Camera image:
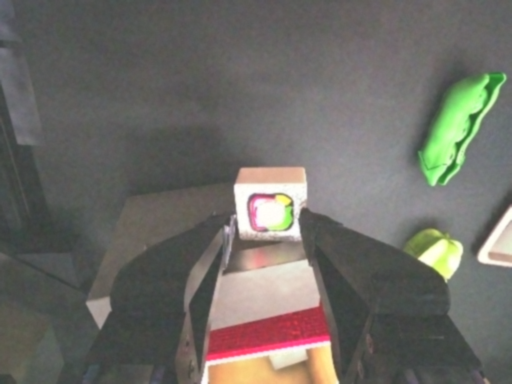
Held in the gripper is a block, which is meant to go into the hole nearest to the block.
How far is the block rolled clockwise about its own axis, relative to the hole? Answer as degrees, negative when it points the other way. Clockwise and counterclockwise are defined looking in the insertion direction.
17
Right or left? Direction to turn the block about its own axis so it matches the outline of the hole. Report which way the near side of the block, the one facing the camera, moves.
right
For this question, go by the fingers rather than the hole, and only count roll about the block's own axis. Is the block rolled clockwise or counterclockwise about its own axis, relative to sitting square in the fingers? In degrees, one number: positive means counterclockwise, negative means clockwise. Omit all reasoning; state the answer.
-6
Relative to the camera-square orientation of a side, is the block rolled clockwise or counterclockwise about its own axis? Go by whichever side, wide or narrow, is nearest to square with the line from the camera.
clockwise
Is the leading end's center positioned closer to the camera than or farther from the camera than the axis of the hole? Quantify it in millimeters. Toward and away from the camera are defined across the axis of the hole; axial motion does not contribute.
1.6 mm farther
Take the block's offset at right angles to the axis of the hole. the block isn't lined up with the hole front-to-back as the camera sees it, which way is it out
back, away from the camera
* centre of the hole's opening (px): (254, 234)
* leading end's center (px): (272, 229)
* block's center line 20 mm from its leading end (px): (272, 201)
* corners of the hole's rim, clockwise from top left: (220, 228), (280, 218), (291, 241), (224, 253)
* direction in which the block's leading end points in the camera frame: [0.05, 0.87, 0.49]
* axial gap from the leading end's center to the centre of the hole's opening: 1.8 mm
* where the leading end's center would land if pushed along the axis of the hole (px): (272, 232)
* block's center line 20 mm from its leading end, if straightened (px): (271, 201)
